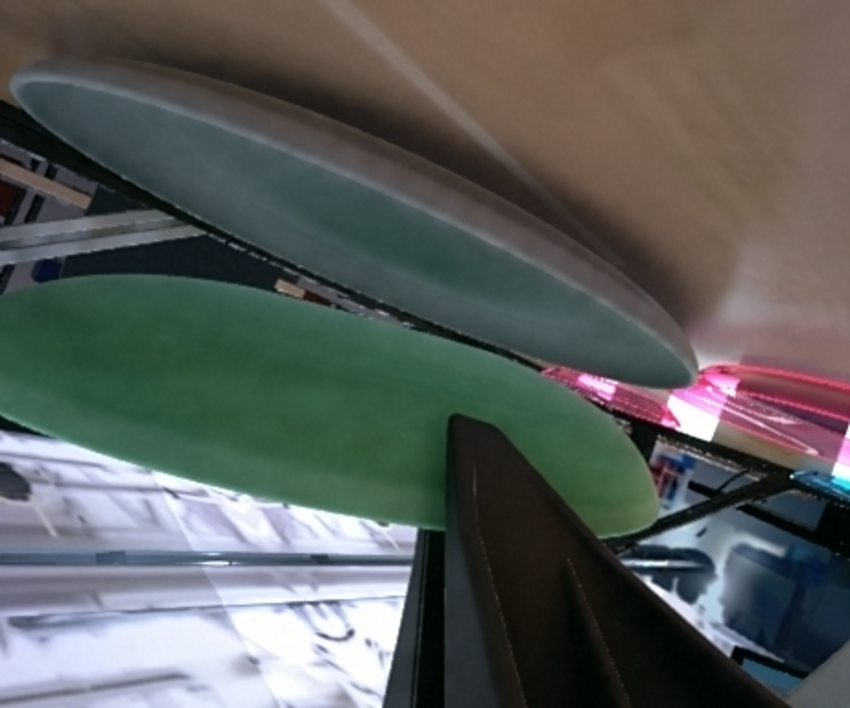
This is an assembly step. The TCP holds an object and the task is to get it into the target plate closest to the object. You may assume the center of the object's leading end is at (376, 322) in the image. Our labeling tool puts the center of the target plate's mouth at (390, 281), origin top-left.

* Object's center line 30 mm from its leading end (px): (358, 389)
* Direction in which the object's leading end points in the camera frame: [0.26, -0.97, 0.01]
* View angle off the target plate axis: 83°
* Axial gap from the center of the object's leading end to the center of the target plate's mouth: 19.6 mm
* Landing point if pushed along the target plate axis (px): (393, 280)
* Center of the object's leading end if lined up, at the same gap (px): (373, 322)
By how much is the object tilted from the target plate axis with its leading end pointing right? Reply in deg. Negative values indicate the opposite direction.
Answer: -7
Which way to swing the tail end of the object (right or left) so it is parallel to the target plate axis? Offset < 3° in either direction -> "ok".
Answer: Left
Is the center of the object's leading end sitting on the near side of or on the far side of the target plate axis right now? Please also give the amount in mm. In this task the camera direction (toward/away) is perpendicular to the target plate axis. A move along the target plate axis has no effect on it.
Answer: Hard to tell from this view: probably between 28.0 mm to the near side and 2.0 mm to the far side. A closer look or another angle would help.
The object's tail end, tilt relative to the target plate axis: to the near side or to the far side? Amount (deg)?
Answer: Far side, 1°
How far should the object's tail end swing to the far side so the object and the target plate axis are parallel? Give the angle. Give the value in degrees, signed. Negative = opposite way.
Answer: -1
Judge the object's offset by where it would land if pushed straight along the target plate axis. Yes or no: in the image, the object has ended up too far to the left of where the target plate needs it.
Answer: No
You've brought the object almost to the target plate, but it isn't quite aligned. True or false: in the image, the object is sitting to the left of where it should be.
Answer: False
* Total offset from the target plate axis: 6.4 mm
